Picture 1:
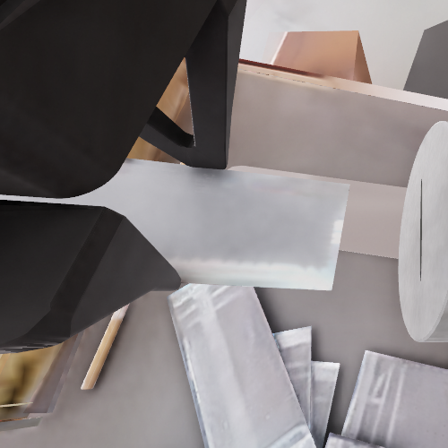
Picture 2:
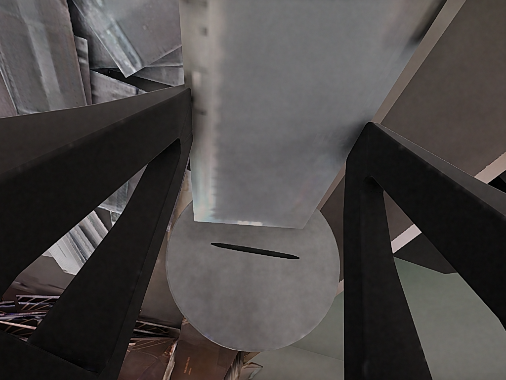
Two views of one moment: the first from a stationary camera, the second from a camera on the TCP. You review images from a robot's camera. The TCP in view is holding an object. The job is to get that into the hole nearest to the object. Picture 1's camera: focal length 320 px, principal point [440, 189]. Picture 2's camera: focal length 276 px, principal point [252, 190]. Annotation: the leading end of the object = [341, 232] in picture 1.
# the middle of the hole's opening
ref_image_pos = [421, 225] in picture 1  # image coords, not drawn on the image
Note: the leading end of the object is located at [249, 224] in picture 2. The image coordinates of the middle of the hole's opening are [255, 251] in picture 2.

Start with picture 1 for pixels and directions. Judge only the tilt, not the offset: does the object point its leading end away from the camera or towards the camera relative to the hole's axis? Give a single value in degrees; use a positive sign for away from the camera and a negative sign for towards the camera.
-5
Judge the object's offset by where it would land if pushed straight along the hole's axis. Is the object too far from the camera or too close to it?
Too close to the camera, by 2 mm.
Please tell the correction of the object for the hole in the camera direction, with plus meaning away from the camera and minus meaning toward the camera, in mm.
+2 mm
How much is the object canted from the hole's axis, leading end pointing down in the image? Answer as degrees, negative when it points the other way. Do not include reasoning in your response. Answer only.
-1
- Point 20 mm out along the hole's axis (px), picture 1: [376, 221]
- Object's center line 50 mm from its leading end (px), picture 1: [204, 220]
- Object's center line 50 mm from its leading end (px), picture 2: [271, 144]
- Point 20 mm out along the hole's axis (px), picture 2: [259, 238]
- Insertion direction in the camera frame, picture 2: [-0.10, 0.50, 0.86]
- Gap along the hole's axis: 34 mm
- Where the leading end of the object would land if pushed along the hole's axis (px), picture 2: [243, 248]
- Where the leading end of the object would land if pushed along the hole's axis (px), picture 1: [420, 239]
